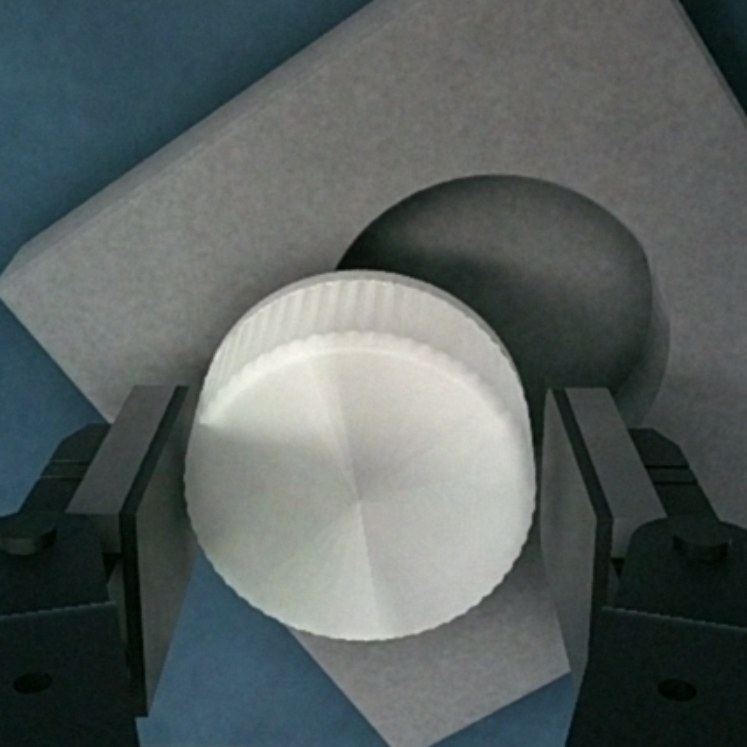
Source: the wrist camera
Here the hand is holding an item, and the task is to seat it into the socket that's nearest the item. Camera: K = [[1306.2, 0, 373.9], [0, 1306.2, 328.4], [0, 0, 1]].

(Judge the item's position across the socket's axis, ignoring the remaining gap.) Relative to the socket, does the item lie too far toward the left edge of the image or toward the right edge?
It lies too far toward the left edge.

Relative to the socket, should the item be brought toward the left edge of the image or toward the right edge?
It should be brought toward the right edge.

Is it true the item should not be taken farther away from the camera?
Yes

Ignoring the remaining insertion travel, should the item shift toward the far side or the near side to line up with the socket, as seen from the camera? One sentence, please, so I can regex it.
It should shift toward the near side.
